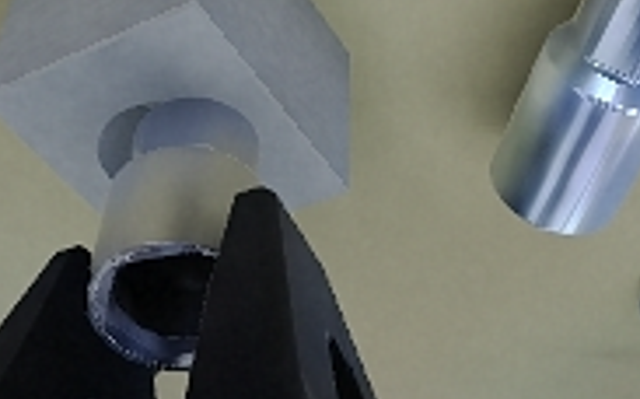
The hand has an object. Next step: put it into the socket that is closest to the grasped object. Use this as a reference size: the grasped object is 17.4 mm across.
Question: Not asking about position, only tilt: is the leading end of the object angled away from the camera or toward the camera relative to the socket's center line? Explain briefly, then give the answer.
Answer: Leading end at [196, 147]
20 mm back along its center line: [181, 275]
If it were straight, that would be at [177, 296]
The difference has a component of 19.3 px toward the camera
At about 5.98 px/mm, that's 19.3 / 5.98 = 3.2 mm
Its back end leans asin(3.2 / 20) = 9° that way, so its leading end points away from the camera
So: Away
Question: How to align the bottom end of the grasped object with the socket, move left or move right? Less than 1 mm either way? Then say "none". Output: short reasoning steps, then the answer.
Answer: Leading end at [196, 147], socket at [175, 157]
Gap along the axis ≈ 1.4 mm
Pushed straight in, it lands at [197, 138]
Its miss has a component of 19.4 px right
Scale that way ≈ 8.83 px/mm
Offset = 19.4 / 8.83 = 2.2 mm
So: Left
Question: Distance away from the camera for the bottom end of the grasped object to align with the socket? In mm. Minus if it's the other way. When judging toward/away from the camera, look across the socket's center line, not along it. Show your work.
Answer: Leading end at [196, 147], socket at [175, 157]
Gap along the axis ≈ 1.4 mm
Pushed straight in, it lands at [197, 138]
Its miss has a component of 21.5 px toward the camera
Scale that way ≈ 5.95 px/mm
Offset = 21.5 / 5.95 = 3.6 mm
So: 3.6
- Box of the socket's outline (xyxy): [96, 101, 254, 208]
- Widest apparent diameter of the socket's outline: 159 px
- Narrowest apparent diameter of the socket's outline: 105 px
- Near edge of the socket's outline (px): [182, 102]
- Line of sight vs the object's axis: 38 degrees
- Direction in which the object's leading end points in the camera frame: [0.08, -0.59, 0.80]
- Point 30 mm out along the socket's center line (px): [141, 389]
